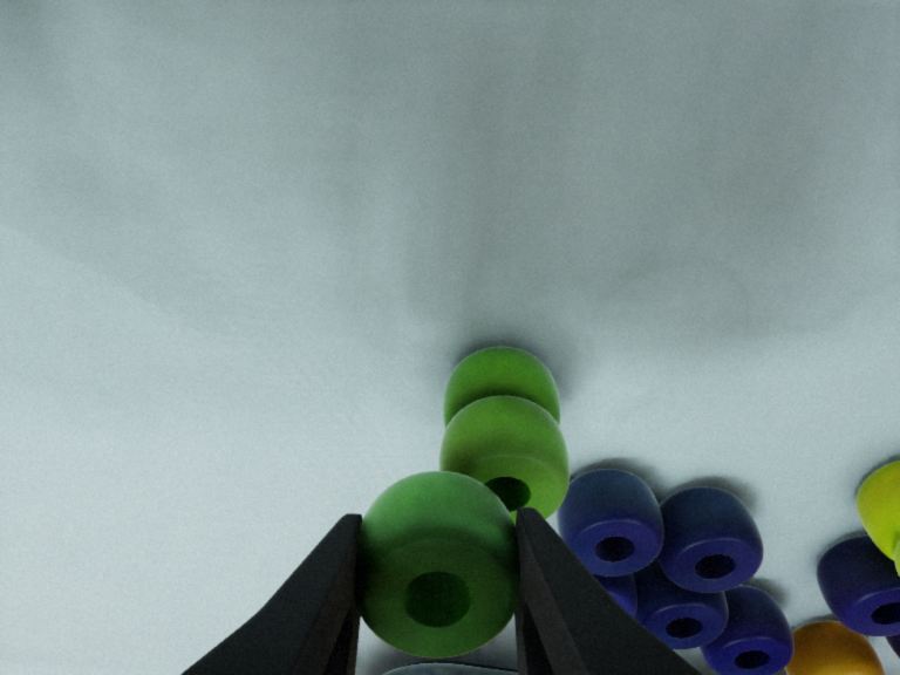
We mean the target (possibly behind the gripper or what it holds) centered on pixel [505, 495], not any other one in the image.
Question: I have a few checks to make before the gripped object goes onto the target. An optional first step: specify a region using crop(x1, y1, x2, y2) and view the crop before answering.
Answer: crop(250, 205, 720, 675)
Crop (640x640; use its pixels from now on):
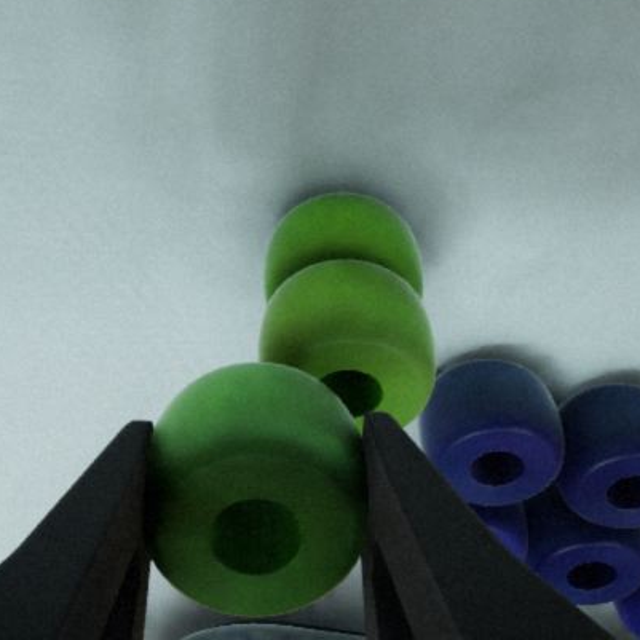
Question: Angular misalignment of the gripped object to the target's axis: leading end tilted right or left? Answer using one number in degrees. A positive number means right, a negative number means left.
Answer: -3
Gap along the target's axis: 15.1 mm
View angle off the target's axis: 48 deg
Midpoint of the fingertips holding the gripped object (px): (257,456)
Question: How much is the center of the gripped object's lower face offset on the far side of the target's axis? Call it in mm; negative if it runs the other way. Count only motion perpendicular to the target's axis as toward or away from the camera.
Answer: -7.5
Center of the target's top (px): (347,395)
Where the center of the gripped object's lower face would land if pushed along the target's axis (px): (261,358)
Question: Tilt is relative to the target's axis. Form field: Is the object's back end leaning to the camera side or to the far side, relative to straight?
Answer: The back end leans 15° to the camera side.
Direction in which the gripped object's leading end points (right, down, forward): [-0.02, -0.32, 0.95]
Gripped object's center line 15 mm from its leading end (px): (255,517)
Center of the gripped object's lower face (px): (256,440)
